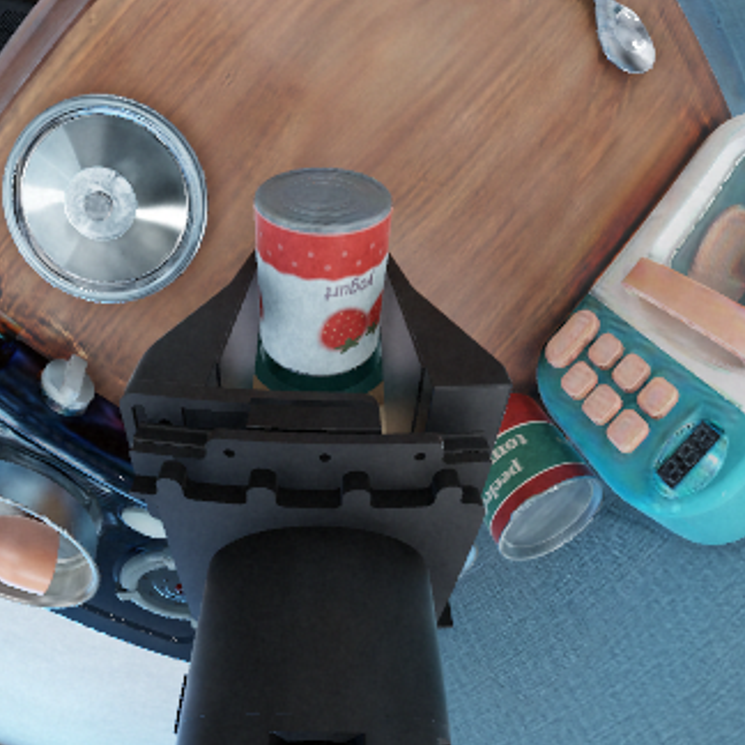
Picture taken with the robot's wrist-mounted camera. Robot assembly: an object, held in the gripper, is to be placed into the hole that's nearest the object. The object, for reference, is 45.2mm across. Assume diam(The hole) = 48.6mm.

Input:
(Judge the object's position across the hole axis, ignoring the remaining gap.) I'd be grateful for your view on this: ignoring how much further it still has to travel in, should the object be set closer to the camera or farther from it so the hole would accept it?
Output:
farther
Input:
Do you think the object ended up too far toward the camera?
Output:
Yes
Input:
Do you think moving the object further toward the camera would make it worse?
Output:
Yes
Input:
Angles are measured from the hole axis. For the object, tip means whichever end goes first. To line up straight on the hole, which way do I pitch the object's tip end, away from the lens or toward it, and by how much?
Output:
Away from the lens, 3°
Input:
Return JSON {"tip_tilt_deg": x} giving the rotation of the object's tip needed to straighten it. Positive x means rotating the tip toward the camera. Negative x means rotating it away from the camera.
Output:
{"tip_tilt_deg": -3}
